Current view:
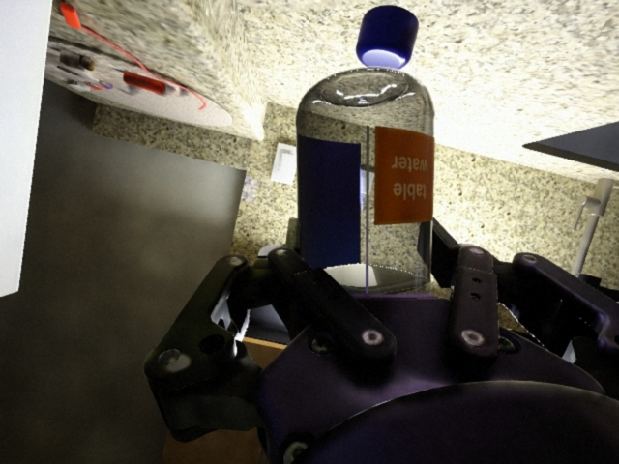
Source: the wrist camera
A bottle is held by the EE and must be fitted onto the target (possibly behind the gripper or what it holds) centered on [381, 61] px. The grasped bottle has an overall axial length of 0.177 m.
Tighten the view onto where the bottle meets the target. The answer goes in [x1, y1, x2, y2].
[140, 0, 510, 370]
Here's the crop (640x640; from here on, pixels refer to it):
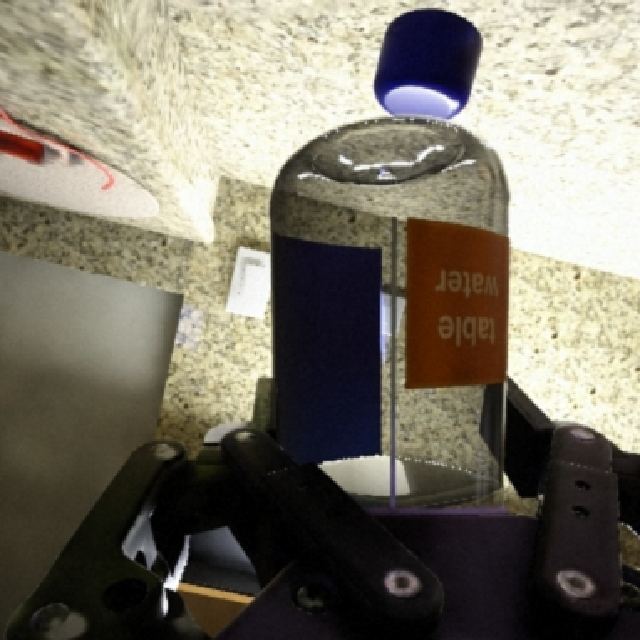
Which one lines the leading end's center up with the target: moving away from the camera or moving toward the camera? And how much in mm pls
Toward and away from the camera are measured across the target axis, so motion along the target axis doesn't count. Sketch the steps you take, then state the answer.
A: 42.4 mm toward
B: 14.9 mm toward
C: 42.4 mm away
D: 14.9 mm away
Leading end at (385, 154), target at (417, 106)
Gap along the axis ≈ 22.2 mm
Pushed straight on, it lands at (404, 76)
Its miss has a component of 26.6 px toward the camera
Scale that way ≈ 1.79 px/mm
Offset = 26.6 / 1.79 = 14.9 mm
=> D
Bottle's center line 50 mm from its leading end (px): (384, 325)
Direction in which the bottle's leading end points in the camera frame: [-0.01, -1.00, -0.10]
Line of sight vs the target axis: 64 degrees
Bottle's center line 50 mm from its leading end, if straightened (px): (345, 321)
